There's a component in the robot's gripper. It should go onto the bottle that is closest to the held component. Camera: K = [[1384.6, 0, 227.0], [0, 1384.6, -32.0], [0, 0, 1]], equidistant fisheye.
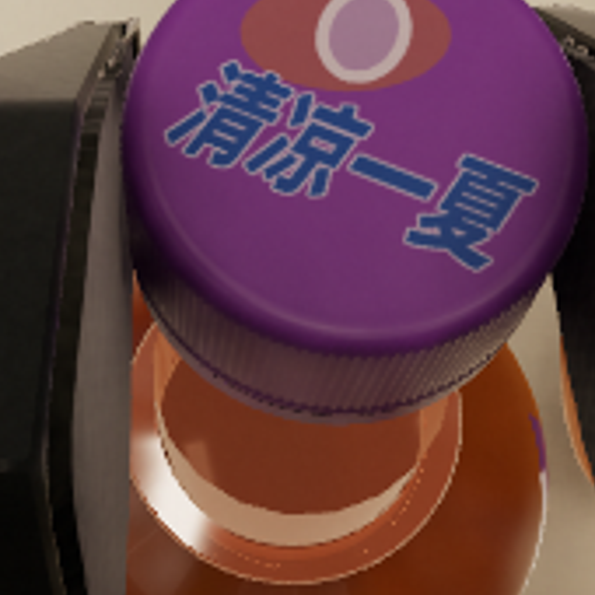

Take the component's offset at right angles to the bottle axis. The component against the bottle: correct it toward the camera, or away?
toward the camera
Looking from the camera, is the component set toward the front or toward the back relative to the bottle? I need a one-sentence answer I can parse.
It is set toward the back.
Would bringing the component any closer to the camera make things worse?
No
